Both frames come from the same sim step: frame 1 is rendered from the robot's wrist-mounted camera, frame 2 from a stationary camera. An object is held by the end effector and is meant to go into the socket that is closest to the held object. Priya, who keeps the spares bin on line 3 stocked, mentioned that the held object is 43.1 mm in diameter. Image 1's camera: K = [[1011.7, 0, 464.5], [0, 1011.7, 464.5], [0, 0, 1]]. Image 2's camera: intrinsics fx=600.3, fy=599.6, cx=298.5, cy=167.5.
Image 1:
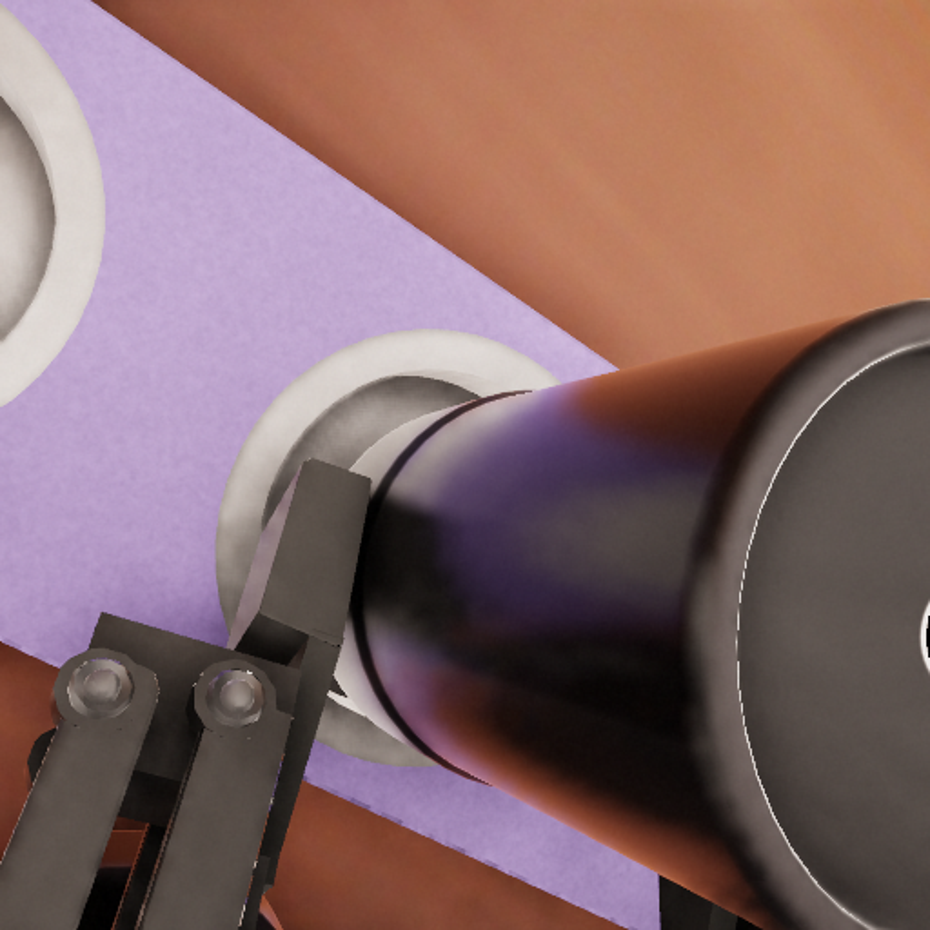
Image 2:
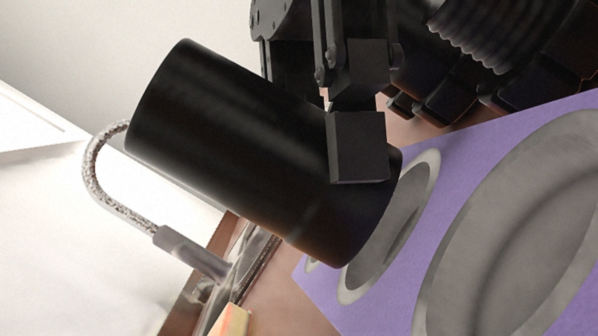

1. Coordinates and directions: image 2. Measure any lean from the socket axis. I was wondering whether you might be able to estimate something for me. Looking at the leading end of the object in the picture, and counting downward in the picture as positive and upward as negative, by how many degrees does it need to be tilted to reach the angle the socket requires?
+3°
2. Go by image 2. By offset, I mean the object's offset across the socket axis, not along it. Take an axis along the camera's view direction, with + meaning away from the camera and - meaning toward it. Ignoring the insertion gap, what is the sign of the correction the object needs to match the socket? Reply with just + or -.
-
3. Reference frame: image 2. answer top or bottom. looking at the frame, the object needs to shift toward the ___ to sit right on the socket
bottom
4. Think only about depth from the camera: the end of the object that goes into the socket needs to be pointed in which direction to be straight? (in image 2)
Toward the camera
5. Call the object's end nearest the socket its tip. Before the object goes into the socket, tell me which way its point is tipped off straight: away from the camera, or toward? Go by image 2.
Away
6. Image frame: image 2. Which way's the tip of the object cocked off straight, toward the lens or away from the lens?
Away
